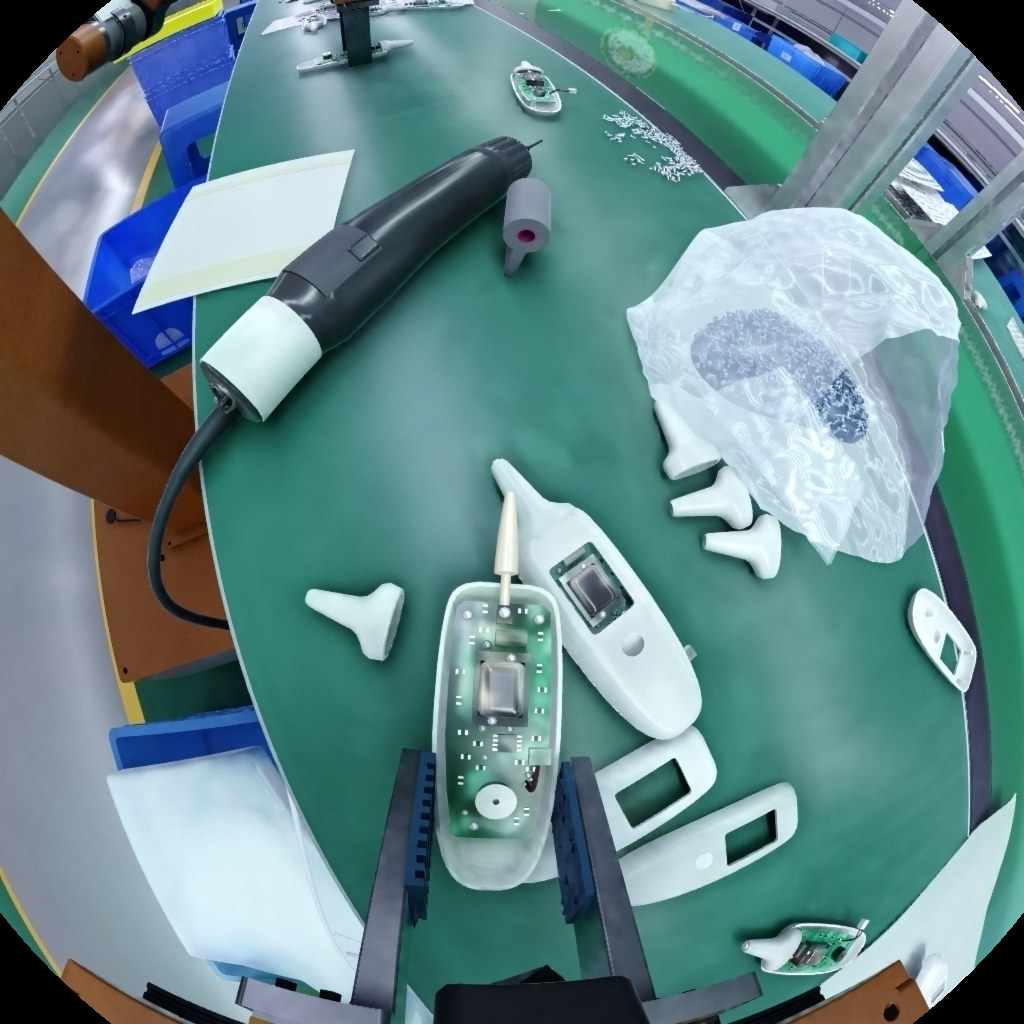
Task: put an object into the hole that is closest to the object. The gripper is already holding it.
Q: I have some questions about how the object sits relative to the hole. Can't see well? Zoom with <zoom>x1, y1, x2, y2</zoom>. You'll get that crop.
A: <zoom>240, 70, 740, 570</zoom>
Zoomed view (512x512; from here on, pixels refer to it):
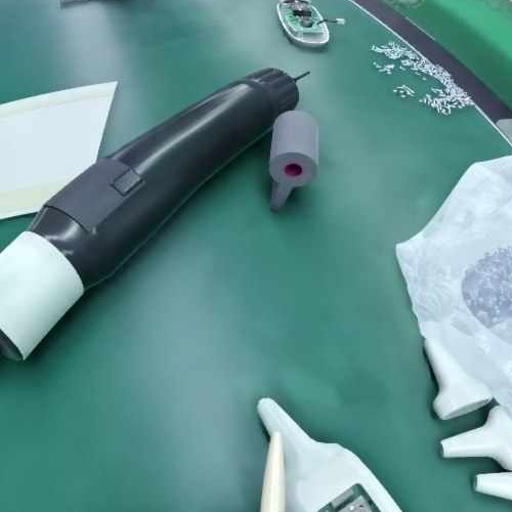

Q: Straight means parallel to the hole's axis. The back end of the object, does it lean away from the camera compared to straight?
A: No

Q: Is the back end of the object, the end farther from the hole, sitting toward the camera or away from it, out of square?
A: Toward the camera

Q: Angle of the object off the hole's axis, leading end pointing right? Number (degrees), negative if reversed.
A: 0

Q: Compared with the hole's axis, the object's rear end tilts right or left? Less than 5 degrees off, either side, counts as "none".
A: none

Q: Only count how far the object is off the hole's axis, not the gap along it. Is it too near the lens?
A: Yes

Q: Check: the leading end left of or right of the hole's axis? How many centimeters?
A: 0.0 cm

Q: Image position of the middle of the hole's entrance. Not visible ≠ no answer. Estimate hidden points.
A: (293, 170)

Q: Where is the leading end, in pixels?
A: (276, 433)

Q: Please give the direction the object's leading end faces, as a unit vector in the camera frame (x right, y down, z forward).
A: [0.05, -0.94, 0.33]

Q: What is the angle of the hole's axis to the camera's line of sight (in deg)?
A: 40

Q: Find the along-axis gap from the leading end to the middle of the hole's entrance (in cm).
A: 11.8

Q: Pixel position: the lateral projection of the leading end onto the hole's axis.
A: (277, 436)

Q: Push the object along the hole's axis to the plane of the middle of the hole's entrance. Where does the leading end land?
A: (292, 163)
